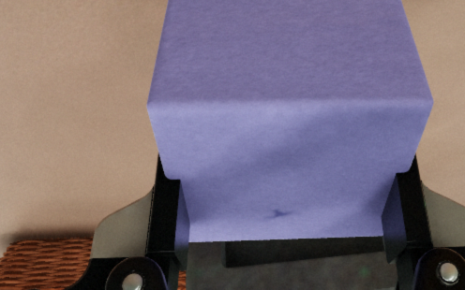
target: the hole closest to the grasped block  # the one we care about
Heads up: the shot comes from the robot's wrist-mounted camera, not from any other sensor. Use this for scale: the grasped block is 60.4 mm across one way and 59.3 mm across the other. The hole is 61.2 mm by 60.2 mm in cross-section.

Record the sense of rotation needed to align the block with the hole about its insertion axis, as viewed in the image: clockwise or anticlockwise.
anticlockwise
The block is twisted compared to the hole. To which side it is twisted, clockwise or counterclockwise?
Clockwise
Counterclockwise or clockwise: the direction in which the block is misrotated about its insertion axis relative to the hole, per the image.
clockwise
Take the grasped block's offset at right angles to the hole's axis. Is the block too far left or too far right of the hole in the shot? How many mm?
Left, 7.2 mm
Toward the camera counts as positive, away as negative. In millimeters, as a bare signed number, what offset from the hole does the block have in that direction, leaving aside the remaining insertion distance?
3.2
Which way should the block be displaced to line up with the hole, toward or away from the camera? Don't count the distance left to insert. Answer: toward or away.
away
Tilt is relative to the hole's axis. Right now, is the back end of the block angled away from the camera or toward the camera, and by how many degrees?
Away from the camera, 10 degrees
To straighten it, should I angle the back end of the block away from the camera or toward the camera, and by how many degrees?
Toward the camera, 10 degrees
